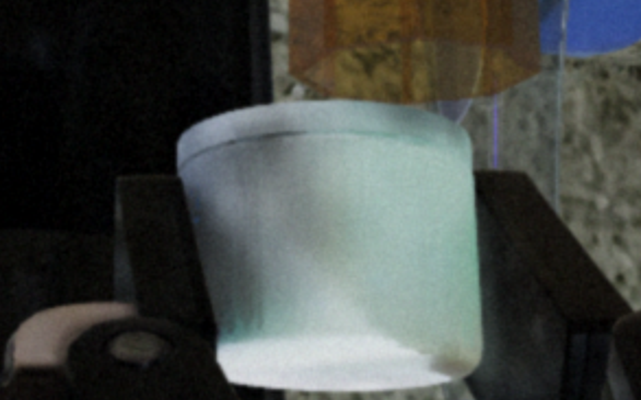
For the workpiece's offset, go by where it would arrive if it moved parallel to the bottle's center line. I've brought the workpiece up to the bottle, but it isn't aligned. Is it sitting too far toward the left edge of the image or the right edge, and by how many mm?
The left edge, 9.9 mm
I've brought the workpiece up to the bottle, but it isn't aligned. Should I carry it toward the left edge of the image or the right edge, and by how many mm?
The right edge, 9.9 mm
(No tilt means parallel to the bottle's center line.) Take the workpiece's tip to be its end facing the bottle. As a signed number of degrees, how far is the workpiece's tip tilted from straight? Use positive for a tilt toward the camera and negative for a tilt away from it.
-4°
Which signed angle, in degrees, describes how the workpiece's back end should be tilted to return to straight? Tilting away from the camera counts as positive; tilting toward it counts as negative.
+4°
